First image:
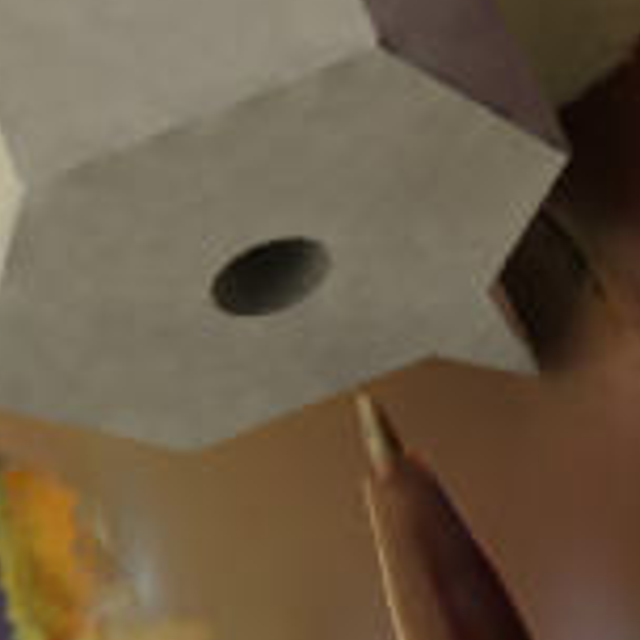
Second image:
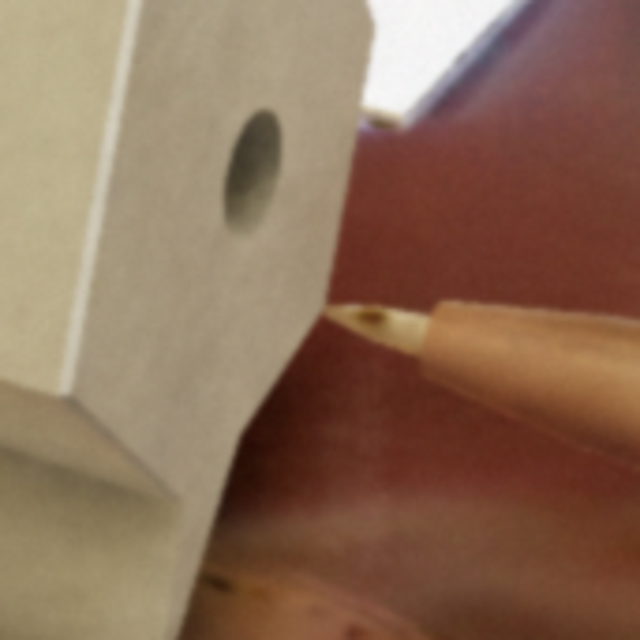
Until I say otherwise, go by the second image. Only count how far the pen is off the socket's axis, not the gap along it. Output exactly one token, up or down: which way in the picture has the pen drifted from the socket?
down
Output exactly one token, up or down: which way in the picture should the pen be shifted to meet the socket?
up
